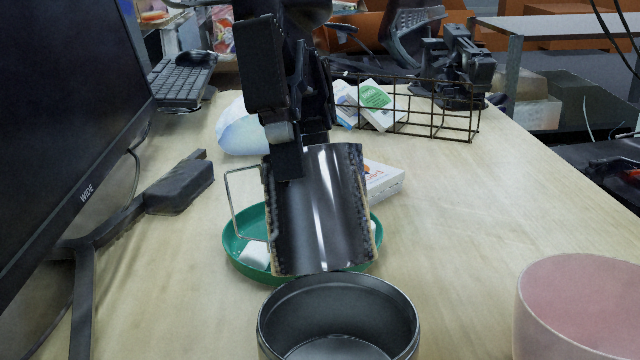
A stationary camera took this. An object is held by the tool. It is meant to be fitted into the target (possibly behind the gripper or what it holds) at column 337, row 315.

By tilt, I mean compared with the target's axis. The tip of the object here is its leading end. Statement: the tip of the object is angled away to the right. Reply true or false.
true

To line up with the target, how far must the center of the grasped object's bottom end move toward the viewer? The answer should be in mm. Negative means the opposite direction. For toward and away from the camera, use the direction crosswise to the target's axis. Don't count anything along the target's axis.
29.9

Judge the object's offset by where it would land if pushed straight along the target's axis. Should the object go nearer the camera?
Yes

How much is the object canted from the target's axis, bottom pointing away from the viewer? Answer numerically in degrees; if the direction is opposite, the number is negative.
-27

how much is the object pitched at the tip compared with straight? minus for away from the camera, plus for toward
+27°
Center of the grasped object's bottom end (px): [324, 265]
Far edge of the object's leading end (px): [329, 258]
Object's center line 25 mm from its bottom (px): [319, 231]
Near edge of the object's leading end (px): [319, 273]
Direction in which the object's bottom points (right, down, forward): [0.16, 0.99, -0.04]
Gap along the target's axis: 22.1 mm
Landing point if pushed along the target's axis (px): [325, 290]
